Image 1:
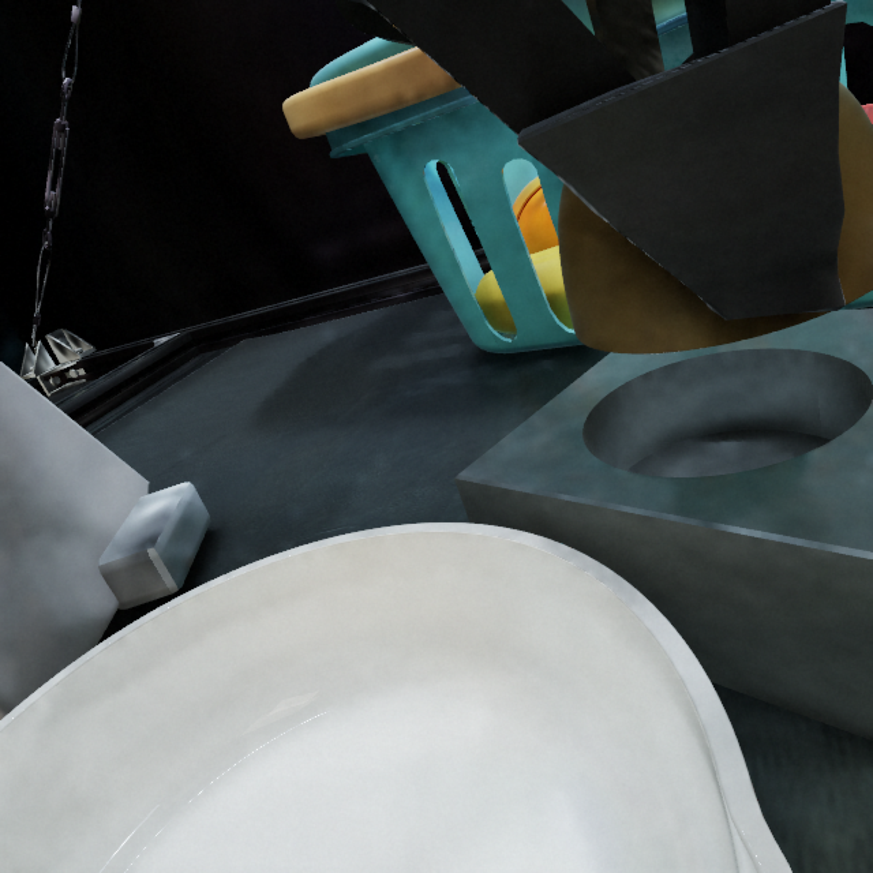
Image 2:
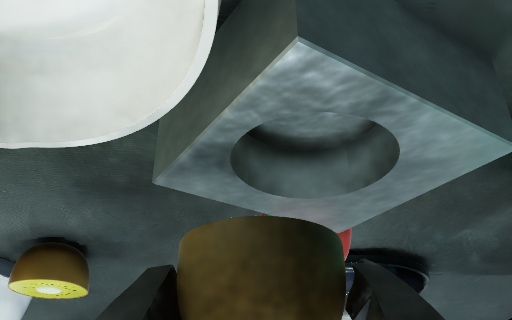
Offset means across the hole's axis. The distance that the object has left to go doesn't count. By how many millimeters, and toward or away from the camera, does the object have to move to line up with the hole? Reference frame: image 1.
16 mm away from the camera.
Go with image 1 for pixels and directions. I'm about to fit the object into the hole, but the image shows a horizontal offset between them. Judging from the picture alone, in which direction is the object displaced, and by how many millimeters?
Right, 4 mm.
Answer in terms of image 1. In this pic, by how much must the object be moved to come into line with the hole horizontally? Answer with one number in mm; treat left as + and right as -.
+4 mm
